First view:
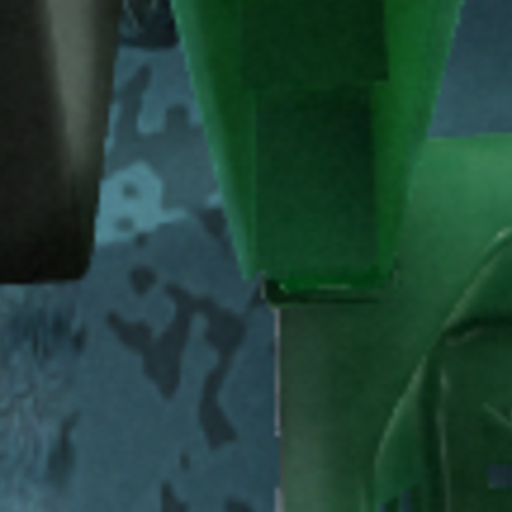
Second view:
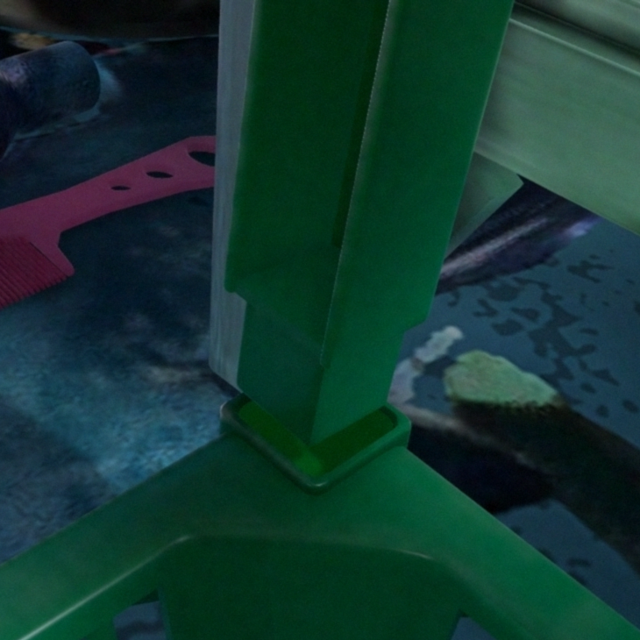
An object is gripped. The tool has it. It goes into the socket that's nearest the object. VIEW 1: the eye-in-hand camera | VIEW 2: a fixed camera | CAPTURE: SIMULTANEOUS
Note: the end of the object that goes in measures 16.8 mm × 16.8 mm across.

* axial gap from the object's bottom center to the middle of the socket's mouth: 1.5 mm
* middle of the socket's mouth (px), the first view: (329, 211)
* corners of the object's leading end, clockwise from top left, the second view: (230, 387), (312, 347), (389, 407), (308, 453)
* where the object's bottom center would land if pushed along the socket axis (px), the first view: (315, 207)
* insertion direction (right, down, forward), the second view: [-0.10, 0.76, 0.65]
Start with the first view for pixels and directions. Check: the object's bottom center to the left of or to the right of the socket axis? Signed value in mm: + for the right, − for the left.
-2.2
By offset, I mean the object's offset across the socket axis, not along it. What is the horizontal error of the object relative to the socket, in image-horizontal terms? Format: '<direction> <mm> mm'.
left 2.2 mm
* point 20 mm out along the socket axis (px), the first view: (329, 196)
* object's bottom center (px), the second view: (310, 397)
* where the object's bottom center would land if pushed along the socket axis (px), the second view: (309, 404)
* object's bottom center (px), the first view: (315, 206)
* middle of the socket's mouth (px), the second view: (316, 414)
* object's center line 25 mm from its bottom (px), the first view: (315, 172)
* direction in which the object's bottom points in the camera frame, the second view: [-0.15, 0.77, 0.61]
